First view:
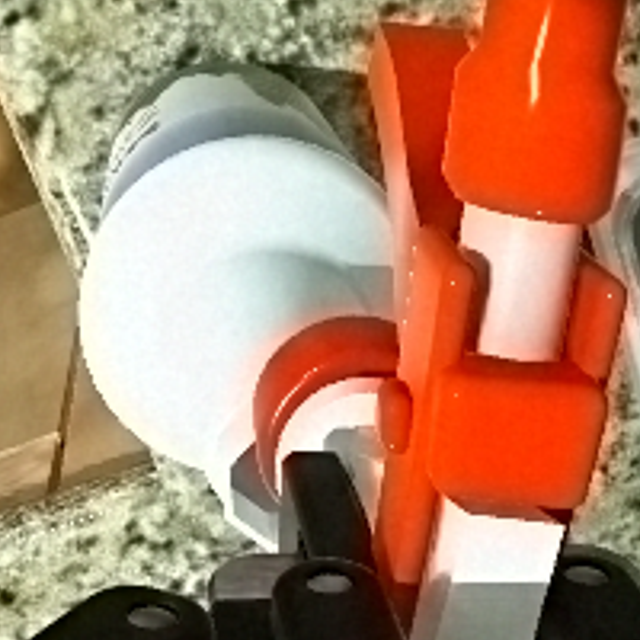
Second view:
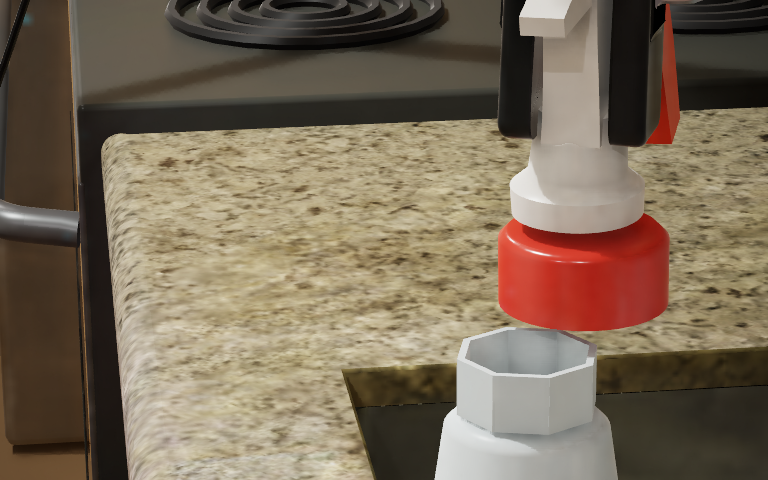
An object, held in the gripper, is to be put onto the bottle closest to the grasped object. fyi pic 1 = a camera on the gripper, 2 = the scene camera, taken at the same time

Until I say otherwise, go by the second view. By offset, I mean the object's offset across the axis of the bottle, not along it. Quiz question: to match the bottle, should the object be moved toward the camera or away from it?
Toward it
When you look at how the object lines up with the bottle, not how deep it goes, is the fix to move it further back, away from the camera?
No
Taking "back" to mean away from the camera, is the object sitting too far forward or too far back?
too far back
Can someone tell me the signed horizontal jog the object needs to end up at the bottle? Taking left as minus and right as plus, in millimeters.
-10.5 mm
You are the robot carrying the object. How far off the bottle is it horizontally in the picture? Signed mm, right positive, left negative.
+10.5 mm
